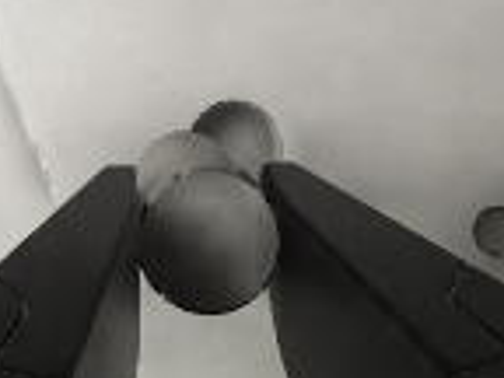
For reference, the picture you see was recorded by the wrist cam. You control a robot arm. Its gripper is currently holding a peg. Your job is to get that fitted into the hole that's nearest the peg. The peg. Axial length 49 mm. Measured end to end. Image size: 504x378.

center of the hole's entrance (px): (235, 149)
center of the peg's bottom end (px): (183, 179)
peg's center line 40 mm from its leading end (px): (202, 225)
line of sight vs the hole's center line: 11°

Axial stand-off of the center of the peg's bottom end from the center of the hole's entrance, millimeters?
Can't tell exactly when looking along the axis: probably 6 to 22 mm. A side view would help.
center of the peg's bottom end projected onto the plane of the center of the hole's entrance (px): (177, 176)
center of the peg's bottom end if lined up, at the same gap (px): (244, 150)

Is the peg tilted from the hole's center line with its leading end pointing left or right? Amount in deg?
right, 4°

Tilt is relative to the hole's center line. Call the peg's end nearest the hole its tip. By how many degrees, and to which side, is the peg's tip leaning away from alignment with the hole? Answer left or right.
4 degrees, right

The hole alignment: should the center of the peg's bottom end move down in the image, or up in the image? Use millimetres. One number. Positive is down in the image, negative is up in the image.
-4.6

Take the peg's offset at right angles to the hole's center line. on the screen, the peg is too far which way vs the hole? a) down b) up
a

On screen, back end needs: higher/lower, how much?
Higher, 4°
